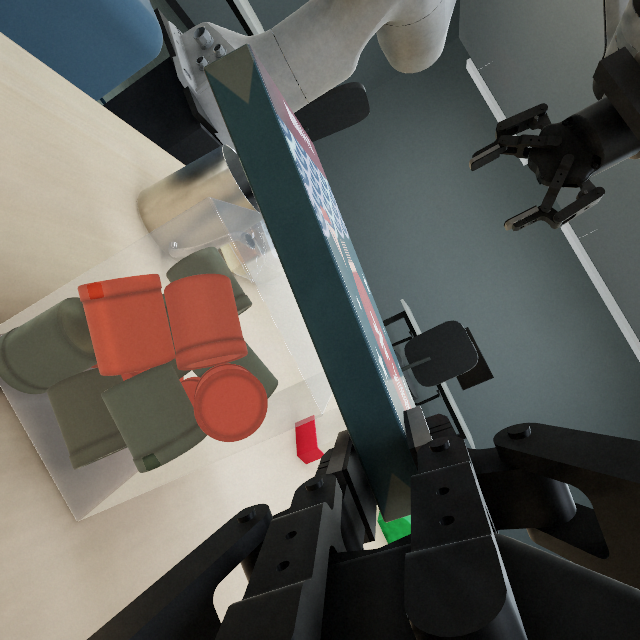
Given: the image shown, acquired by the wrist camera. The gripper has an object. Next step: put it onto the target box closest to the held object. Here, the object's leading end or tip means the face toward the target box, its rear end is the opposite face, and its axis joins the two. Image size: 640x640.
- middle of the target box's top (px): (295,295)
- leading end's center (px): (322,294)
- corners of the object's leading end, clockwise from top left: (201,66), (284,155), (387,417), (385,527)
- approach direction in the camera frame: [-0.87, 0.43, 0.23]
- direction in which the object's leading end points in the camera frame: [-0.91, 0.35, 0.20]
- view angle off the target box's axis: 75 degrees
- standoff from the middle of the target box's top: 11 mm
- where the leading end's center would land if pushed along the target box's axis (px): (298,306)
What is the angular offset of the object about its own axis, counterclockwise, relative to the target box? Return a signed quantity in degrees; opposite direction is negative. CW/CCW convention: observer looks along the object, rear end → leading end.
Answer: -2
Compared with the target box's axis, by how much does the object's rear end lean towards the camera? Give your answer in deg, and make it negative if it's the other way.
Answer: -1
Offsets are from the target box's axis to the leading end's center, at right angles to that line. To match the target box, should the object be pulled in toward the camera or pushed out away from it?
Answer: Pushed out
